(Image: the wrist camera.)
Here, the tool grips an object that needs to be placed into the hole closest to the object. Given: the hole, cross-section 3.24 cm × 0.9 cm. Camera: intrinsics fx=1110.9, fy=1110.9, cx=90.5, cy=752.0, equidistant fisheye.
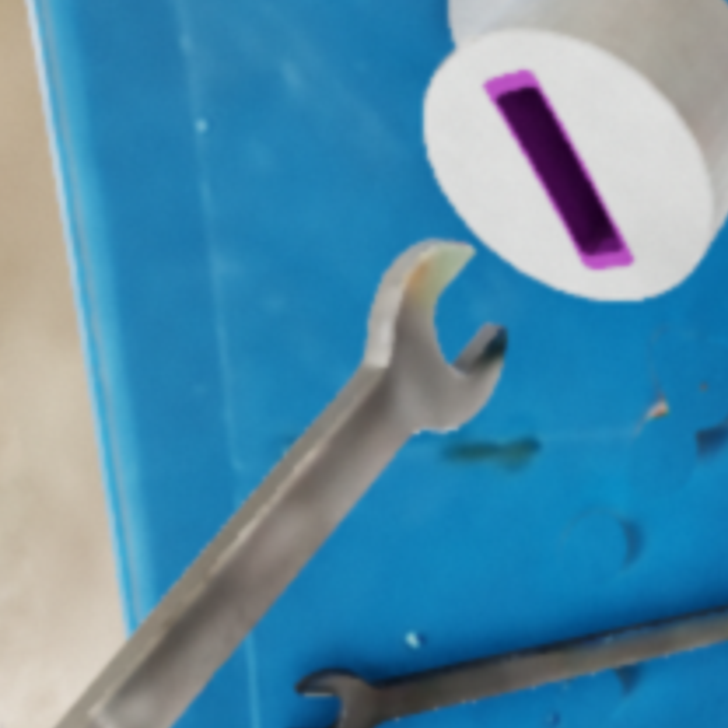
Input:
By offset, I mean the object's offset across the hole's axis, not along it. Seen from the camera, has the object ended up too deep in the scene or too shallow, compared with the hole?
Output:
Too deep

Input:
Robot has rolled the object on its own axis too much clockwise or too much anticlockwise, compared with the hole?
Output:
clockwise

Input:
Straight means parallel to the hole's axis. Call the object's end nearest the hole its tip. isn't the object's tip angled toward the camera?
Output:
yes

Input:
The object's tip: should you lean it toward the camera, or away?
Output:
away
